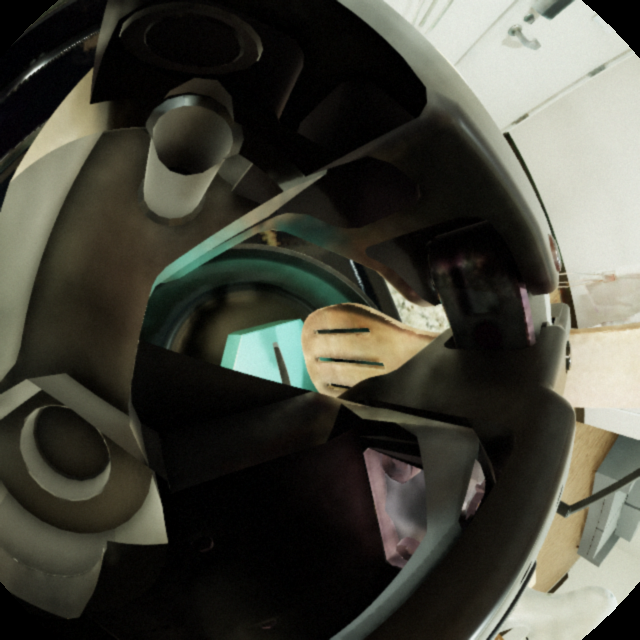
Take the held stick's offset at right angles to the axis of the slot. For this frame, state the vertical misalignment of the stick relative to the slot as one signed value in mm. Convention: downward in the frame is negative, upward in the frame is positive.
+18.4 mm
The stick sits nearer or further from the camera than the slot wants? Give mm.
Nearer, 7.0 mm.
